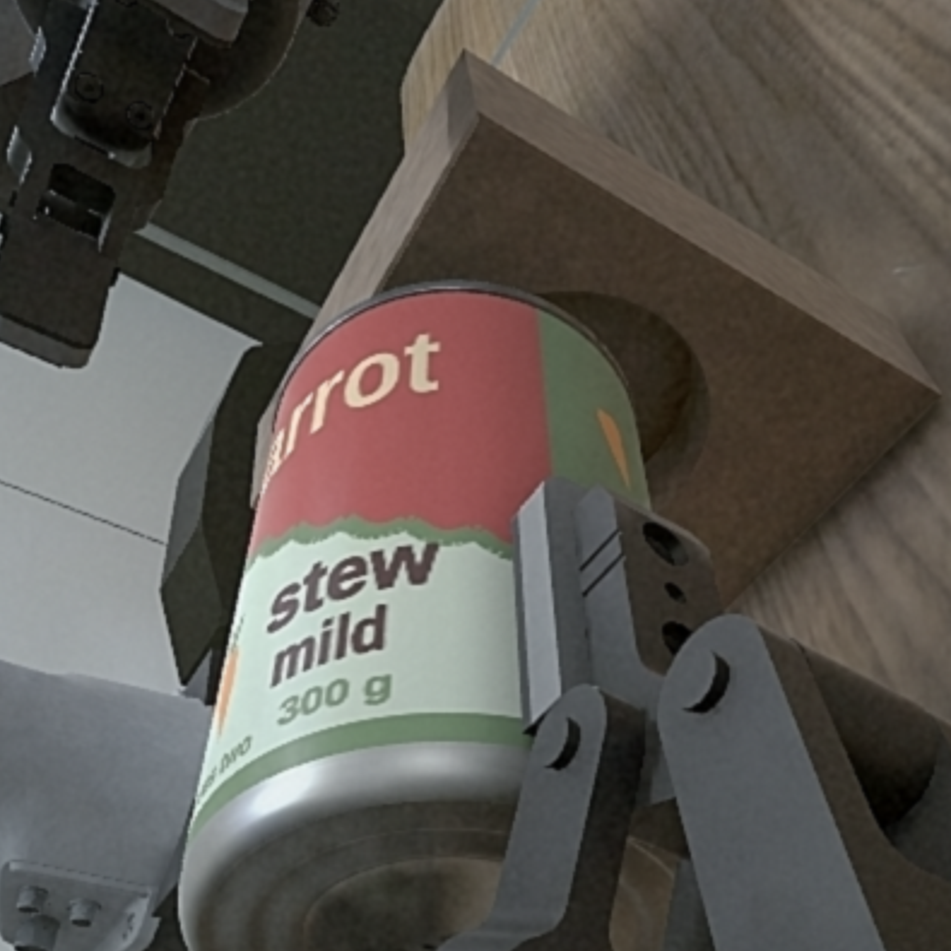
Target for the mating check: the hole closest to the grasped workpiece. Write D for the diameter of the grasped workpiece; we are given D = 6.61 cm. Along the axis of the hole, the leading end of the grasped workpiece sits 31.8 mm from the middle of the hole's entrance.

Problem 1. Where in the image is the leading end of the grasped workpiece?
(455, 449)

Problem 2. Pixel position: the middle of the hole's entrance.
(554, 436)

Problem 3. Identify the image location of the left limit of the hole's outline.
(402, 464)

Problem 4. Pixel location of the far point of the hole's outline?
(570, 552)

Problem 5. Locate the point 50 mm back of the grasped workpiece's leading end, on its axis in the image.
(453, 643)

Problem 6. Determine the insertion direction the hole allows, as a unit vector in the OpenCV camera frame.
[-0.07, -0.71, 0.70]

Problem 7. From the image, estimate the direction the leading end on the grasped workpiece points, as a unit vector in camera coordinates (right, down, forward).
[0.00, -0.71, 0.70]

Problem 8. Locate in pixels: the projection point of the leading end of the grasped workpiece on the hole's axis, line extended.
(575, 529)

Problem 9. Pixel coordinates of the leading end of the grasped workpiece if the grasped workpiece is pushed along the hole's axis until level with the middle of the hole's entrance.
(445, 357)

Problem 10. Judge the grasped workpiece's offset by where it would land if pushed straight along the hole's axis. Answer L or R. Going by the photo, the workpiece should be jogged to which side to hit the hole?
R

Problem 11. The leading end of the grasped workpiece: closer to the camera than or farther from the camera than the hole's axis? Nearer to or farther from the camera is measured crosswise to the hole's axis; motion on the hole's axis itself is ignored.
closer

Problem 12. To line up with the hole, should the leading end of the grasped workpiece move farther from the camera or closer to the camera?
farther

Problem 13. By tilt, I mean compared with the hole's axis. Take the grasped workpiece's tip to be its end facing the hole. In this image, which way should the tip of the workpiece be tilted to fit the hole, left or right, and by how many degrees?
Left, 4 degrees

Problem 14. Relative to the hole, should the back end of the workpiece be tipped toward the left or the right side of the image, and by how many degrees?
Toward the right side, 4 degrees

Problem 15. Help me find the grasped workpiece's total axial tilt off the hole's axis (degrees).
4°
